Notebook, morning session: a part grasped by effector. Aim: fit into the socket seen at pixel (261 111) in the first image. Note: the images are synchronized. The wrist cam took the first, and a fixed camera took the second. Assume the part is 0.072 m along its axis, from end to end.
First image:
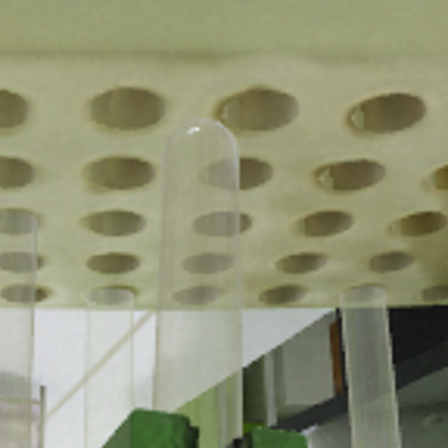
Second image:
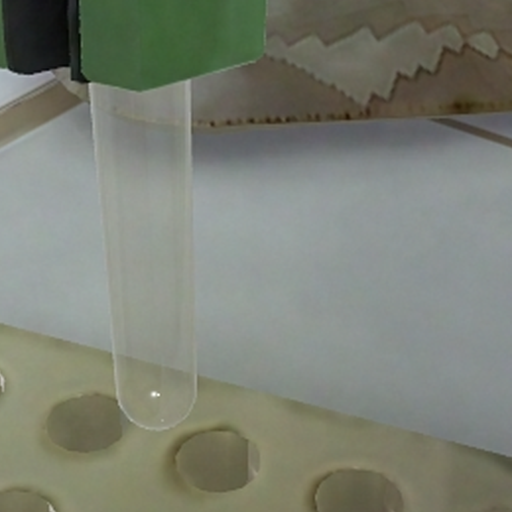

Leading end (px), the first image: (201, 125)
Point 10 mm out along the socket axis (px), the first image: (266, 168)
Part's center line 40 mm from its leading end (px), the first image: (198, 372)
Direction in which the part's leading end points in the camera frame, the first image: [0.05, -0.82, 0.57]
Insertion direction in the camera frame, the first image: [-0.01, -0.89, 0.46]
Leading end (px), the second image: (158, 422)
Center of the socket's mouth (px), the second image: (218, 460)
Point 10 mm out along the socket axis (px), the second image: (218, 409)
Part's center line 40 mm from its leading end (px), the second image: (142, 144)
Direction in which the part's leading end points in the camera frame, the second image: [0.01, 0.75, 0.66]
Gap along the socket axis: 3.3 mm
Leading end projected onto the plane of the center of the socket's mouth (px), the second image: (159, 438)
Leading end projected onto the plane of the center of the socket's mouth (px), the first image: (200, 107)

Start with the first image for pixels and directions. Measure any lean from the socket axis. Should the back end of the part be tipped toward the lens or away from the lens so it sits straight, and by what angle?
Away from the lens, 8°

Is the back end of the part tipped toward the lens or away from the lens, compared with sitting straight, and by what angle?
Toward the lens, 8°

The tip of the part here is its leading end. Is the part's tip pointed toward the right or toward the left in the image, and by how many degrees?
Toward the right, 2°

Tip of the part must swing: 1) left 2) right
1

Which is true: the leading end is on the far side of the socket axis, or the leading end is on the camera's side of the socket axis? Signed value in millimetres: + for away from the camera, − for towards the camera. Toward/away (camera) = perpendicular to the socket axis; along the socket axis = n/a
-2.5

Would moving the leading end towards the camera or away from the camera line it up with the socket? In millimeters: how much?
Away, 2.5 mm

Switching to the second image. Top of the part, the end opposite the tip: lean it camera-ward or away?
Camera-ward

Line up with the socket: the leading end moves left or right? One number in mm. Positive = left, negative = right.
-8.5

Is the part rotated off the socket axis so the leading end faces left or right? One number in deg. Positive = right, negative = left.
0
